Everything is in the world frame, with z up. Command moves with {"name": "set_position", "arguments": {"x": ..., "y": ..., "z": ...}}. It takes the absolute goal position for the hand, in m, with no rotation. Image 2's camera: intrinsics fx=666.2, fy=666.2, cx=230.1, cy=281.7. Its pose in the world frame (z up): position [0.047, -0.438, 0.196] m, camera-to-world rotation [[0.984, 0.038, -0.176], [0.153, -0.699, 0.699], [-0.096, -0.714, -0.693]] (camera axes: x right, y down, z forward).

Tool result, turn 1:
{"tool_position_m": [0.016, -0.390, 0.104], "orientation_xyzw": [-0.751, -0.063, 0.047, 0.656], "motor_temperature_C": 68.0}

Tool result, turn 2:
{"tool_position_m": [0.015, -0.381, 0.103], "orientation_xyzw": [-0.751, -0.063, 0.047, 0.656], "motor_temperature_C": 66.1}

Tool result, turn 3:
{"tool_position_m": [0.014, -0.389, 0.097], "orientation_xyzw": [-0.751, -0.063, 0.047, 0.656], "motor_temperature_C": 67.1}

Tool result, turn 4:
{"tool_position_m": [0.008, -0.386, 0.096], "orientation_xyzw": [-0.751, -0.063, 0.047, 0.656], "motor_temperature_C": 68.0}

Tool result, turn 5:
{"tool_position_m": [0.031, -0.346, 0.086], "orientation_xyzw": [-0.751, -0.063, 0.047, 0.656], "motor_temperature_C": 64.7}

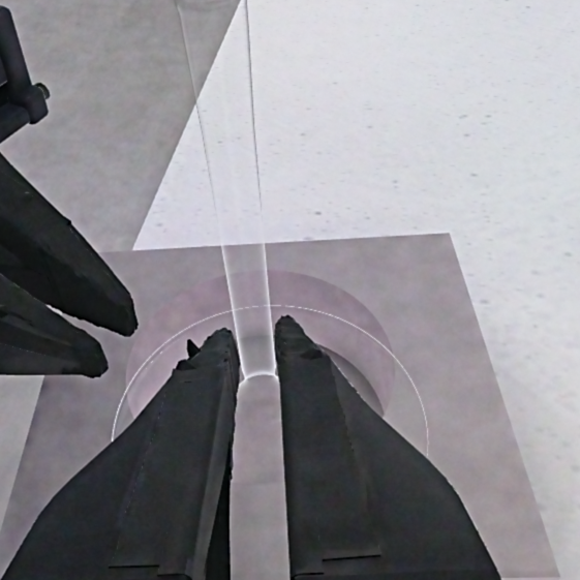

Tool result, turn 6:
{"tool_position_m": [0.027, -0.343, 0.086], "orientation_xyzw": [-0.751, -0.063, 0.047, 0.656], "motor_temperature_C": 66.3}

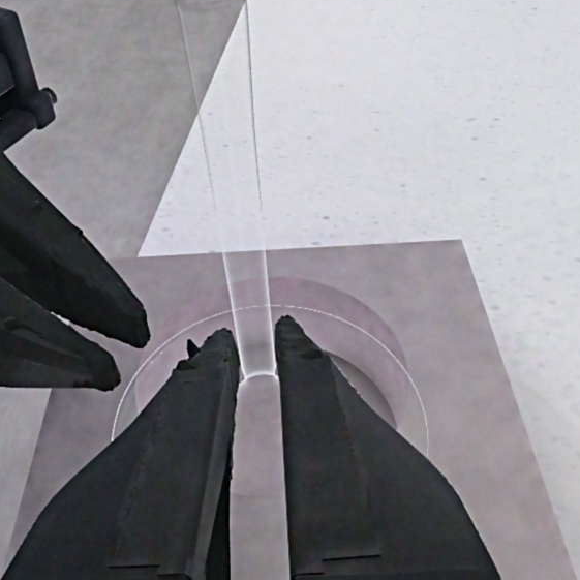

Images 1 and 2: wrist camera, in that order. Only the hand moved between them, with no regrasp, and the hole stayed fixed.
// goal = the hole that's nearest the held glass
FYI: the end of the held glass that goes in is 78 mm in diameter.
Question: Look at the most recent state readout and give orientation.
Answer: [-0.751, -0.063, 0.047, 0.656]

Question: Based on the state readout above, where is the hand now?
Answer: [0.027, -0.343, 0.086]
